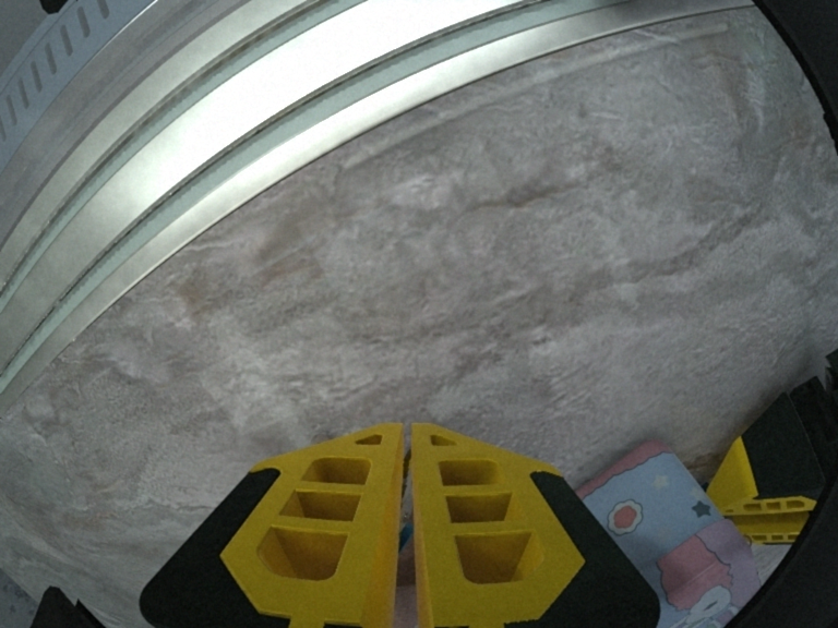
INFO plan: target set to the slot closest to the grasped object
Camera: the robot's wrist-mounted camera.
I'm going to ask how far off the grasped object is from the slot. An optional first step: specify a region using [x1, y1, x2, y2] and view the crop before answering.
[280, 428, 480, 628]
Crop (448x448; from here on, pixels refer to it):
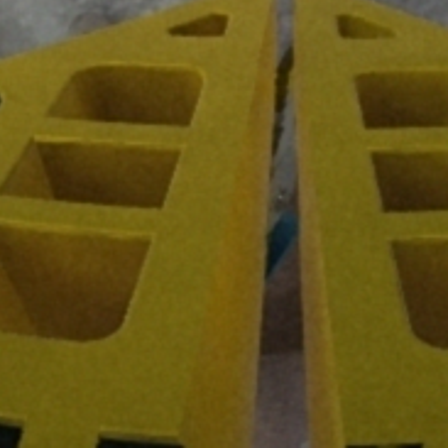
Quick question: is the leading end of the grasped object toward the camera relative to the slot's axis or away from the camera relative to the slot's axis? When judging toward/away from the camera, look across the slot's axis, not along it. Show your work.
Leading end at [269, 220], slot at [260, 262]
Gap along the axis ≈ 5.9 mm
Pushed straight in, it lands at [264, 246]
Its miss has a component of 16.7 px away from the camera
Scale that way ≈ 5.57 px/mm
Offset = 16.7 / 5.57 = 3.0 mm
So: Away
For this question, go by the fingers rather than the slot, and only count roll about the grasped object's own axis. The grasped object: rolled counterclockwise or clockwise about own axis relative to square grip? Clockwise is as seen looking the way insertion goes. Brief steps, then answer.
Across its leading end, its midline runs from [262, 217] to [275, 223]
Square in the fingers, that would run from [261, 220] to [276, 221]
So it's rolled about 25° clockwise
So: Clockwise
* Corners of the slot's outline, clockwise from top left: [274, 217], [299, 228], [244, 310], [217, 297]
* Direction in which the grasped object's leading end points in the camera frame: [-0.11, 0.92, 0.37]
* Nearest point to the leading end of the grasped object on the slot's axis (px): [264, 237]
